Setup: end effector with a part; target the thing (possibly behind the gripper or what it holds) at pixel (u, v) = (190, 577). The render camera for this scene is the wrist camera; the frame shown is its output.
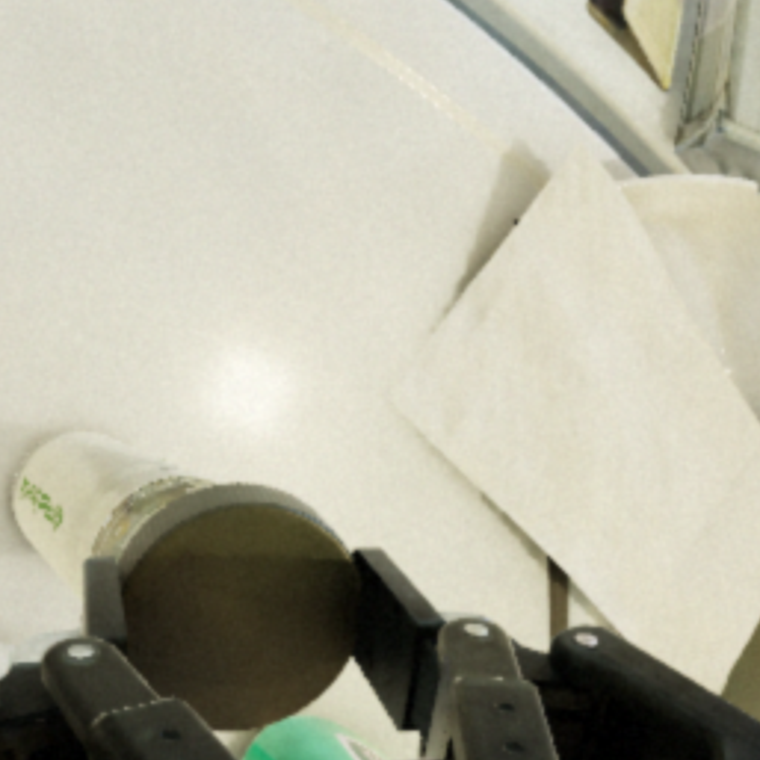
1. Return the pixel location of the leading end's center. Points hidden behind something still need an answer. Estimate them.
(230, 598)
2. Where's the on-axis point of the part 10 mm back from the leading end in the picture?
(240, 619)
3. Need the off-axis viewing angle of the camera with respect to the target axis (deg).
28°
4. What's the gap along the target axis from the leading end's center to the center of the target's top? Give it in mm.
25.8 mm
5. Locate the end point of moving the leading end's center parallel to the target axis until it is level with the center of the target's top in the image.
(184, 565)
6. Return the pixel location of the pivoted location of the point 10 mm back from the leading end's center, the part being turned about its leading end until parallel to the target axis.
(252, 614)
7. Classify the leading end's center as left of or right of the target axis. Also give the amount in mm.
left, 1.6 mm
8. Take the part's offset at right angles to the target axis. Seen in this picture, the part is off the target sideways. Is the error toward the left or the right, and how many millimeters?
Toward the left, 1.6 mm
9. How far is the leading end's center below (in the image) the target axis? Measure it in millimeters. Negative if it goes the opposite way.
-2.9
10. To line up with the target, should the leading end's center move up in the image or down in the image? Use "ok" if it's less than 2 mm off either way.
down
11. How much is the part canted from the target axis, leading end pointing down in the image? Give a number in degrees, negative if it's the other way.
-6
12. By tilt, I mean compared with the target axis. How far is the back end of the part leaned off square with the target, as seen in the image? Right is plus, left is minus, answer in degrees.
-13°
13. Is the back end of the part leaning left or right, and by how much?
Left, 13°
